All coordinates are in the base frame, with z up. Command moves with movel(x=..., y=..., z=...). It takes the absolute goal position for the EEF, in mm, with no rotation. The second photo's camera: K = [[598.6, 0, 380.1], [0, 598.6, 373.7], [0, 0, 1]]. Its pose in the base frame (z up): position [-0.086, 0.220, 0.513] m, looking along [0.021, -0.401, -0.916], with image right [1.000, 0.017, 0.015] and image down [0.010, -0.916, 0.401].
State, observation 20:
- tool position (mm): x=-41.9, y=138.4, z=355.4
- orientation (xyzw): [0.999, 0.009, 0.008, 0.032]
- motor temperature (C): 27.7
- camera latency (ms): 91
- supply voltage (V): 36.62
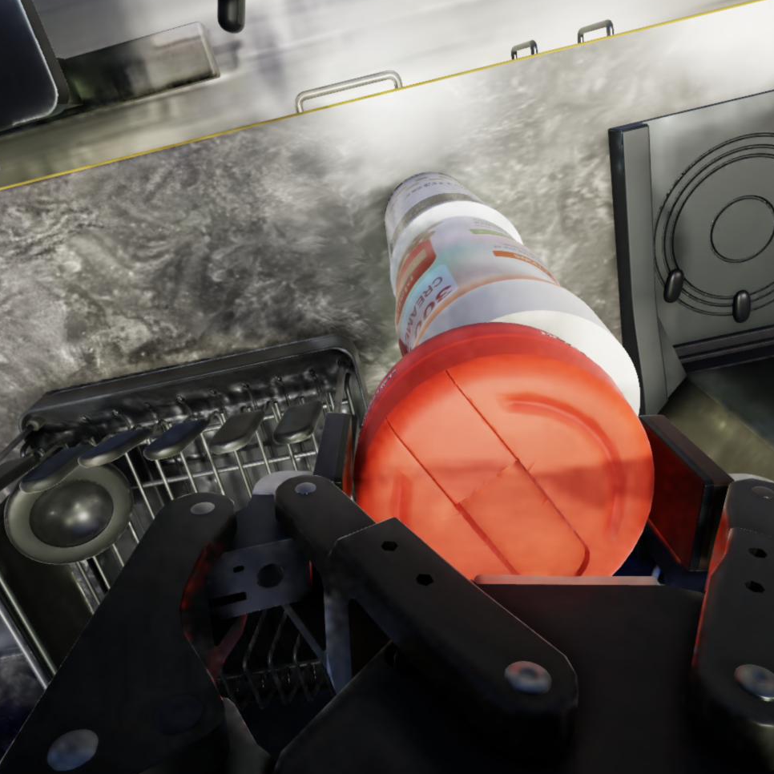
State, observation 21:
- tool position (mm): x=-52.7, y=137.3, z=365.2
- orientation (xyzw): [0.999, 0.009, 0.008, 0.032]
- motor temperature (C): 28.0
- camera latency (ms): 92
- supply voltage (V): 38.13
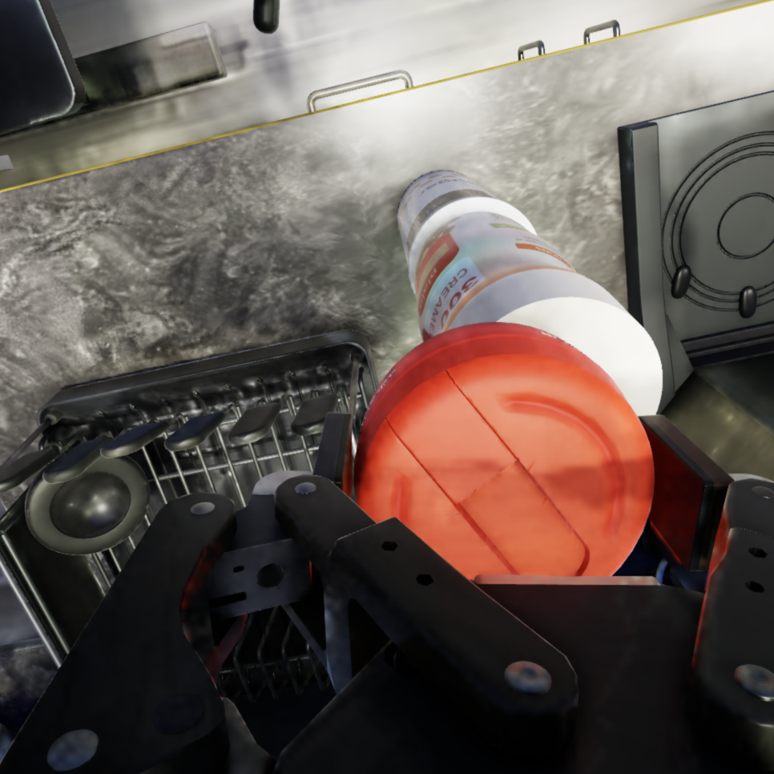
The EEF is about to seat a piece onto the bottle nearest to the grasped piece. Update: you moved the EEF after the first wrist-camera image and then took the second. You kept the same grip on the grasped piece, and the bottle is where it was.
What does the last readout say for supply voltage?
38.13 V
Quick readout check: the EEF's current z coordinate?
365.2
